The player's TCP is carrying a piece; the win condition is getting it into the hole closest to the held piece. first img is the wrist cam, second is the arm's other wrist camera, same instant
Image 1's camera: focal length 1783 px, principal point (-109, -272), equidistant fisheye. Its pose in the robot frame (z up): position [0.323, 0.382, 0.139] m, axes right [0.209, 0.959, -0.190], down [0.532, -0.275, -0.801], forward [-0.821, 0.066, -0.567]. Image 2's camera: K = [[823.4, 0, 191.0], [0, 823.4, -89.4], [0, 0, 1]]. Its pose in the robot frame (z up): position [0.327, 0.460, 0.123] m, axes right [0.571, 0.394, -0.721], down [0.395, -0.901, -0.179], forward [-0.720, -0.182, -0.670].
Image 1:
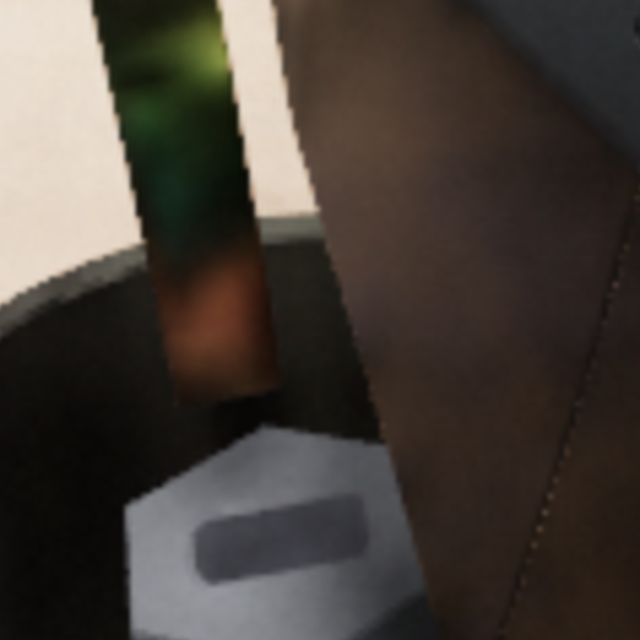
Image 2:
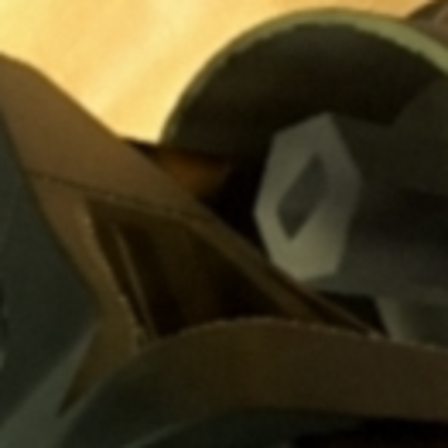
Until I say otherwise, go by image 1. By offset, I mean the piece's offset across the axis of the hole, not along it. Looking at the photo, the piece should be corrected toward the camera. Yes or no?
Yes
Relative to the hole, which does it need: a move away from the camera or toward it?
toward
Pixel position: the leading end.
(231, 397)
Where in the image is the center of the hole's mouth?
(281, 538)
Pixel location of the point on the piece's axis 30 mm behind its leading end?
(164, 56)
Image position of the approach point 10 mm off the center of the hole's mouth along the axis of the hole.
(264, 446)
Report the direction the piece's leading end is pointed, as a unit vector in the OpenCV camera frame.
[0.24, 0.92, 0.30]
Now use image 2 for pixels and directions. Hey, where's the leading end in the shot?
(223, 179)
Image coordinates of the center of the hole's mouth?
(302, 197)
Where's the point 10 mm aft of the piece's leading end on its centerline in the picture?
(168, 170)
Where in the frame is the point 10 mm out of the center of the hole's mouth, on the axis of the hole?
(250, 187)
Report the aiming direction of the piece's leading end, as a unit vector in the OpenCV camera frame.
[0.85, 0.29, 0.43]
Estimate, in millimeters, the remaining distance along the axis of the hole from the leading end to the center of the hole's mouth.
13 mm
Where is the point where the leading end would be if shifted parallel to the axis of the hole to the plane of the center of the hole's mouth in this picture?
(292, 192)
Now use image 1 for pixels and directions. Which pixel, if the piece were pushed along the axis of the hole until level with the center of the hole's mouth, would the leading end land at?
(255, 521)
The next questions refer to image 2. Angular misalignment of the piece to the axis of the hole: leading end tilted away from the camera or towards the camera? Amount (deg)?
away, 1°
